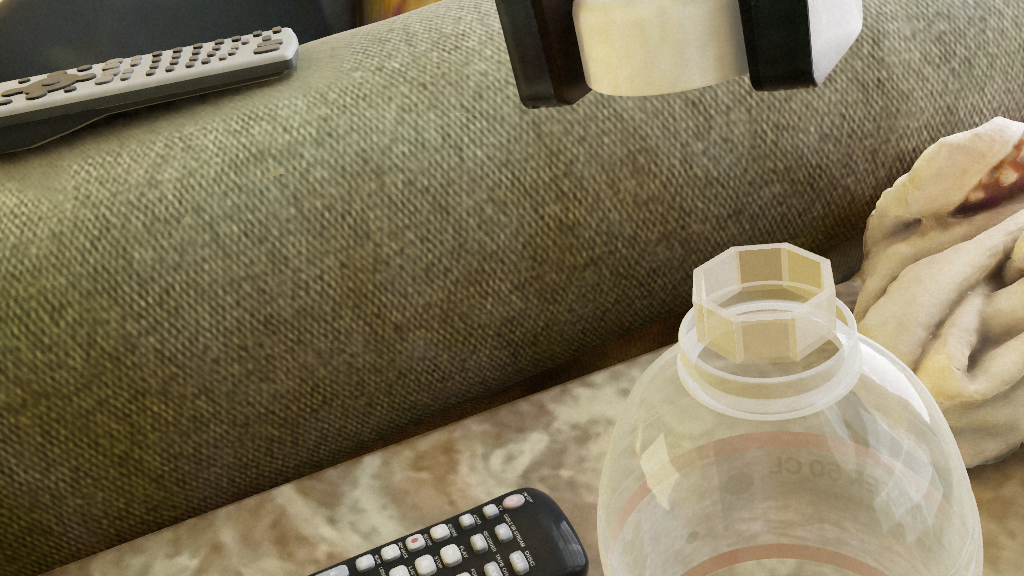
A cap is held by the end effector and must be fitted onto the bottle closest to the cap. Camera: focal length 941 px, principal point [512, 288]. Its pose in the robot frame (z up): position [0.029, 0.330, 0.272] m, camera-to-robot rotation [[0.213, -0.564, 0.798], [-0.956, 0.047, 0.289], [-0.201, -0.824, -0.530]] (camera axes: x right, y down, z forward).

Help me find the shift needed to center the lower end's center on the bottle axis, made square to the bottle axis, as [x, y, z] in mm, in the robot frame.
[6.2, -6.1, 0.0]
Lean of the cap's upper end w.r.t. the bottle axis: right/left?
Left
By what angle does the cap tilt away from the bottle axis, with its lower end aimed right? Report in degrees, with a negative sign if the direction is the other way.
+4
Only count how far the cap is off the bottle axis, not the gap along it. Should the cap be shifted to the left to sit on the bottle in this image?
No
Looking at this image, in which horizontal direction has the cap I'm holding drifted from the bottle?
To the left.
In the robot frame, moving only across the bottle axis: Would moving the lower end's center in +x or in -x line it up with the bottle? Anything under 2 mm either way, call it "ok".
+x
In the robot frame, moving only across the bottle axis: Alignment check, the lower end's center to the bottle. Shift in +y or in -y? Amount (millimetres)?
-y, 6.1 mm
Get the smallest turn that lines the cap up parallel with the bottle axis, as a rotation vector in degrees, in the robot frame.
[4, -4, 0]
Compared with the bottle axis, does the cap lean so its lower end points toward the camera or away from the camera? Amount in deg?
Toward, 5°
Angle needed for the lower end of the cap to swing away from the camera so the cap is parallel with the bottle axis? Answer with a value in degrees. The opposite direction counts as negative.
+5
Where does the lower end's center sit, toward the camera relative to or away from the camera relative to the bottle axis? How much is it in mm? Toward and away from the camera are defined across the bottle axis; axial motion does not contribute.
Toward, 5.8 mm
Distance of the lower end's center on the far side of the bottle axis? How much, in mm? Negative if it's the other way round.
-5.8
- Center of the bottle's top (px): [761, 279]
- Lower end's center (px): [692, 56]
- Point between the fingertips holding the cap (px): [690, 72]
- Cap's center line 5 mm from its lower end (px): [685, 17]
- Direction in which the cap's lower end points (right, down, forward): [0.26, 0.86, 0.44]
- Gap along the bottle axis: 37.8 mm
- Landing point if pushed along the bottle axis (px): [718, 305]
